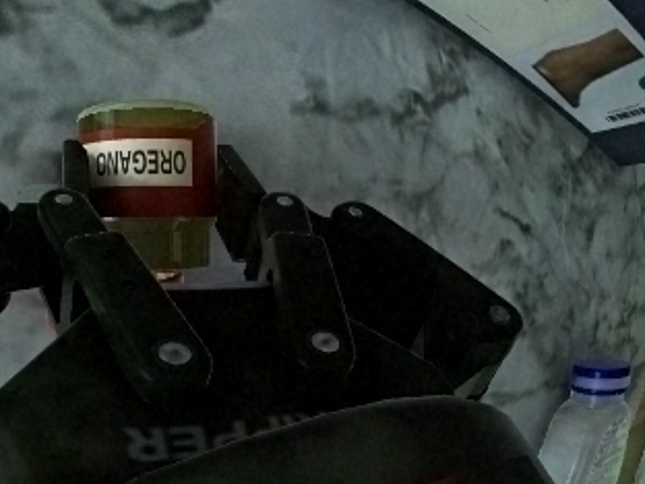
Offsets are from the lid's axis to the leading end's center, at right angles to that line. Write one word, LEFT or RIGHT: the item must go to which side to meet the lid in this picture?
LEFT
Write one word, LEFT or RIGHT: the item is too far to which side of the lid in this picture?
RIGHT
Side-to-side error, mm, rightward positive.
11 mm
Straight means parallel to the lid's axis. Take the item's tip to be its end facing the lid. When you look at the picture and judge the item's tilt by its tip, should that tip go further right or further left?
The tip should go further right.
